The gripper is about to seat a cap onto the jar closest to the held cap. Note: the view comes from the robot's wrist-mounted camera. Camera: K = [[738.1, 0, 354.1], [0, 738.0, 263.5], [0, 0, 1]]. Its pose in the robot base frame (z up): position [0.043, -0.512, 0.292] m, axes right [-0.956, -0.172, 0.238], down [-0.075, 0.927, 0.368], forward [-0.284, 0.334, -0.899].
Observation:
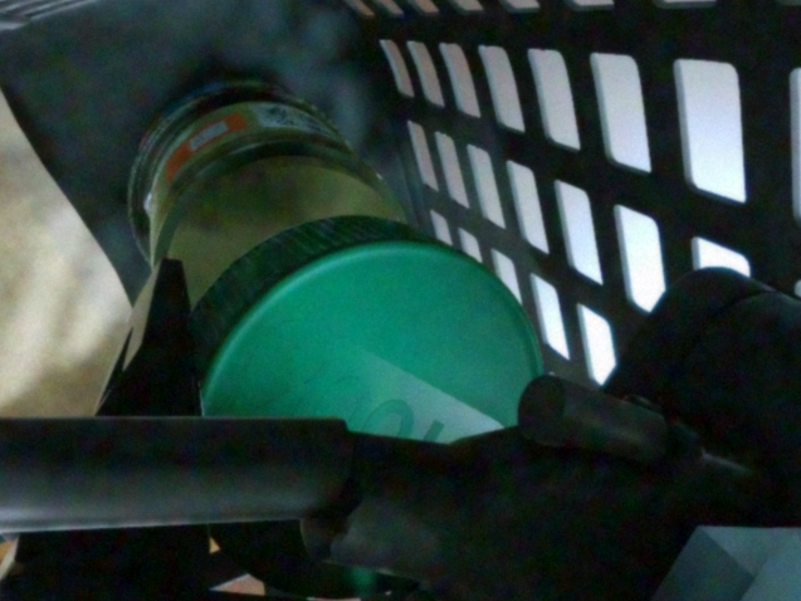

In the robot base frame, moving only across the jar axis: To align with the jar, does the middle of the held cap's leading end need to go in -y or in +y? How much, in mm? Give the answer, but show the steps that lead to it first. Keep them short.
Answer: Move right ≈ -1.1 mm, along [-0.87, -0.49, 0.00]
Move away from the camera ≈ -4.9 mm, along [-0.49, 0.87, 0.00]
y: -1.1 × -0.49 + -4.9 × 0.87 = -3.7 mm
Answer: -y, 3.7 mm
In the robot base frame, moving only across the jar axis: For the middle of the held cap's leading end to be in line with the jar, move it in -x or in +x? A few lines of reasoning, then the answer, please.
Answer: Move right ≈ -1.1 mm, along [-0.87, -0.49, 0.00]
Move away from the camera ≈ -4.9 mm, along [-0.49, 0.87, 0.00]
x: -1.1 × -0.87 + -4.9 × -0.49 = 3.4 mm
Answer: +x
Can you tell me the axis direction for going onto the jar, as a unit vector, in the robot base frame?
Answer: [0.00, 0.00, -1.00]
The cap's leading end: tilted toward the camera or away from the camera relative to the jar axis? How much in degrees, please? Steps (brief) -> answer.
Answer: If it were straight, the cap would be seen about 34° from end-on
It's seen about 29° from end-on
Its tail end leans 34 - 29 = 5° toward the camera, so its leading end points away from the camera
Answer: away, 5°
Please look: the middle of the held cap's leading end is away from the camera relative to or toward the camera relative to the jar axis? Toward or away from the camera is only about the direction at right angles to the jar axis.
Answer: away
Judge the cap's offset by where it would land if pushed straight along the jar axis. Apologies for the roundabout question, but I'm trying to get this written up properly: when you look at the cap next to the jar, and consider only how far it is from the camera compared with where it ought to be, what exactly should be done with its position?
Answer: Move it closer to the camera
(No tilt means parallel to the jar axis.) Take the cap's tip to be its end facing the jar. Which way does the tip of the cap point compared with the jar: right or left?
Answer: Left
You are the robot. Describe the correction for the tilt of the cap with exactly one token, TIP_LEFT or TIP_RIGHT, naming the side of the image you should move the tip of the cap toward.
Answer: TIP_RIGHT
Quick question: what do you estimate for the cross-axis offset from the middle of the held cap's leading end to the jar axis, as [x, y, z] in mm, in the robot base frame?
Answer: [3.4, -3.7, 0.0]
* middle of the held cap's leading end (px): (343, 386)
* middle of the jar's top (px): (295, 288)
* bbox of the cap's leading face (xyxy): [165, 214, 494, 543]
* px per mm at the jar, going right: 4.2
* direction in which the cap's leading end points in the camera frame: [-0.35, -0.21, 0.91]
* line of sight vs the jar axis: 26°
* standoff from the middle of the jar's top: 38.5 mm
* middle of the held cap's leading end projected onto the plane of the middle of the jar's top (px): (307, 303)
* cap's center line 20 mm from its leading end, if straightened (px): (369, 446)
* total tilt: 11°
